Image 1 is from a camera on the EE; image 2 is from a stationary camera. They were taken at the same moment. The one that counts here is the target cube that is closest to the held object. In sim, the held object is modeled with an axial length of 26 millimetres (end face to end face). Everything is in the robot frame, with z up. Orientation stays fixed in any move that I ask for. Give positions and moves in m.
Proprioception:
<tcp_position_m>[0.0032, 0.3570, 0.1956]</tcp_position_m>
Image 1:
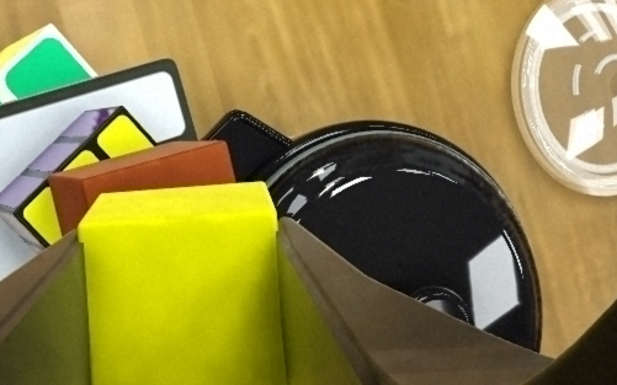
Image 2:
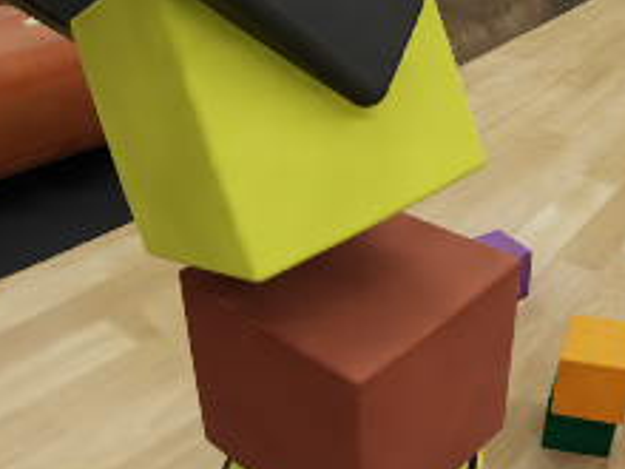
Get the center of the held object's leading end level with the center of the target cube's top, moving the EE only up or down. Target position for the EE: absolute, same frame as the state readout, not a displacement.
[0.0032, 0.3570, 0.1884]
